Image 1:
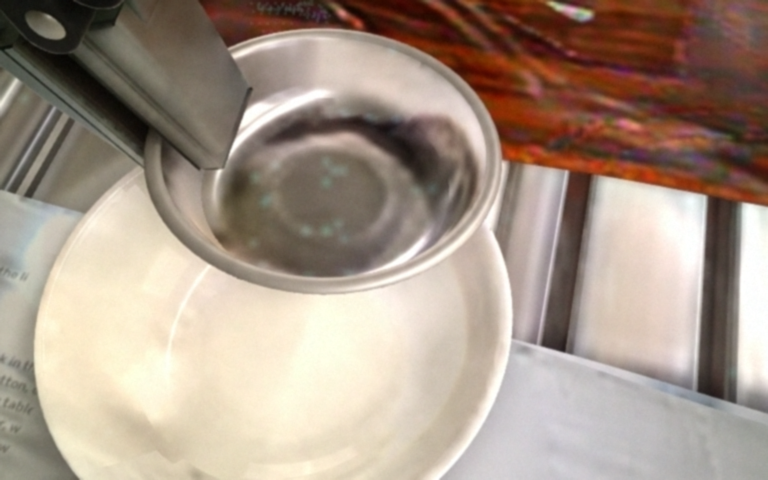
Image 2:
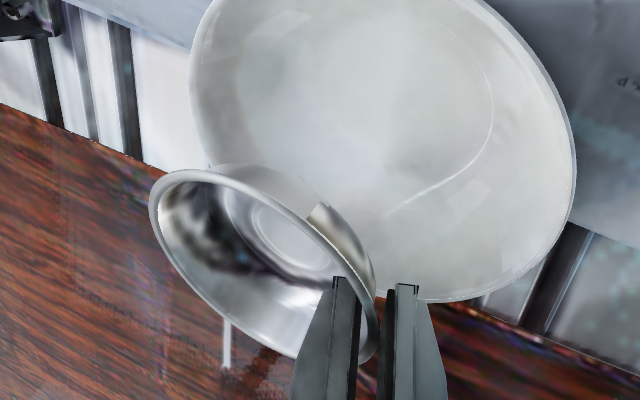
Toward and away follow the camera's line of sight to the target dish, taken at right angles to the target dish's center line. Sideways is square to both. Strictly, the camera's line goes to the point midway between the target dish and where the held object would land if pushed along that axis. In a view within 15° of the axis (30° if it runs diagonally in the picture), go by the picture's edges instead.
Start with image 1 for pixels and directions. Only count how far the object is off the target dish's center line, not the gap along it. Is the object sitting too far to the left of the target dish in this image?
No

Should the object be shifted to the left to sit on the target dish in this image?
Yes

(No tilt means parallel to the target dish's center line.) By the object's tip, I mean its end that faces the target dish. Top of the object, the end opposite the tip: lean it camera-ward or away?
Camera-ward

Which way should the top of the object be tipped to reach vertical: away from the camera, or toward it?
toward

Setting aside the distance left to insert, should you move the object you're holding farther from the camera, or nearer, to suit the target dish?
Nearer

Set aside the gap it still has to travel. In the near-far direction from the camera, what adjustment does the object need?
Move it nearer the camera.

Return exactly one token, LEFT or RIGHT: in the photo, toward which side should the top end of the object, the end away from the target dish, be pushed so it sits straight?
LEFT

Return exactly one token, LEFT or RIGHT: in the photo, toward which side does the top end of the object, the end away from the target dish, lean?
RIGHT
